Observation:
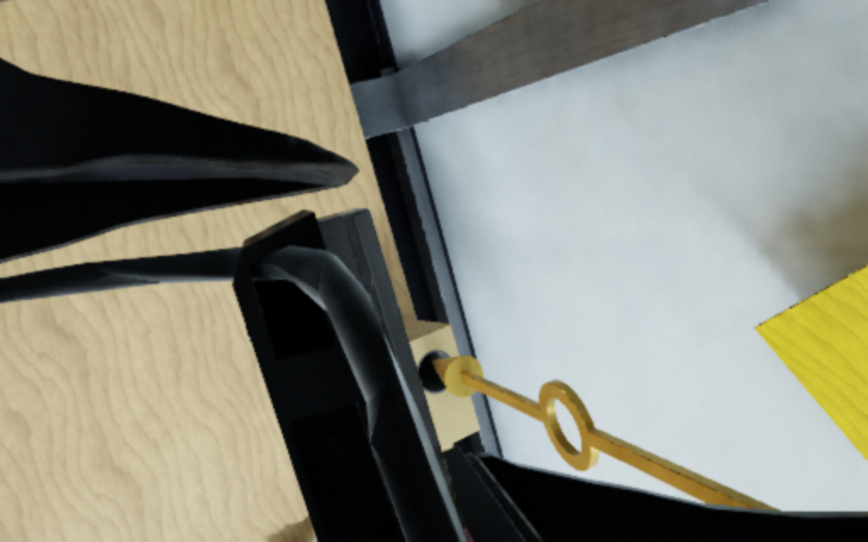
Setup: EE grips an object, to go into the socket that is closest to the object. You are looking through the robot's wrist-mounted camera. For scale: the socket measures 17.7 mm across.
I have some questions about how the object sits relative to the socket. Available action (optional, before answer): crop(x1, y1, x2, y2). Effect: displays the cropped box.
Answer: crop(360, 280, 530, 450)
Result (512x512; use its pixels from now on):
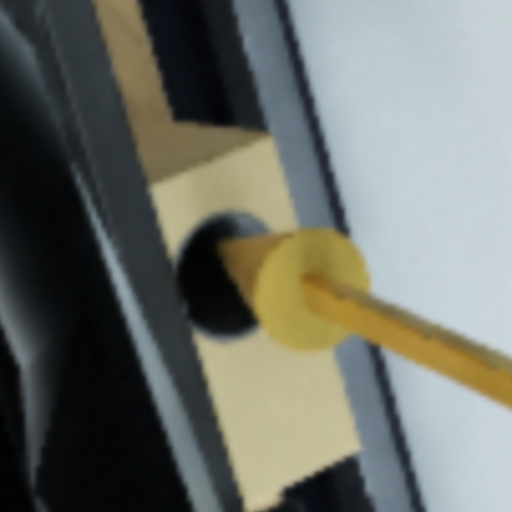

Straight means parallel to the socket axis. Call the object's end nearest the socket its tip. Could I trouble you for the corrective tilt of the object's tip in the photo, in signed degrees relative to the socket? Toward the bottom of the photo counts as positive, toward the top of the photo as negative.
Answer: +5°

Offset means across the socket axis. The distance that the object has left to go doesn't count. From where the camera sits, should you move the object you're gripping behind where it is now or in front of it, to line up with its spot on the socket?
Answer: Behind

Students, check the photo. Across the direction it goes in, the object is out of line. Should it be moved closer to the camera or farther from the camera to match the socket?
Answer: Farther

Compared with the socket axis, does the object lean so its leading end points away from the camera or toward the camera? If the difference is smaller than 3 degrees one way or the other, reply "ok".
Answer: Away
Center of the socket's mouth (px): [228, 276]
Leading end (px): [222, 248]
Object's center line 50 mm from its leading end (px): [362, 314]
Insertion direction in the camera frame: [-0.49, 0.00, 0.87]
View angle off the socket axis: 30 degrees
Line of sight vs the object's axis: 23 degrees
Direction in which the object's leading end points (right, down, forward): [-0.35, -0.05, 0.93]
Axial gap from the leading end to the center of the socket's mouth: 2 mm
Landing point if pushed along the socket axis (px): [214, 246]
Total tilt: 9 degrees
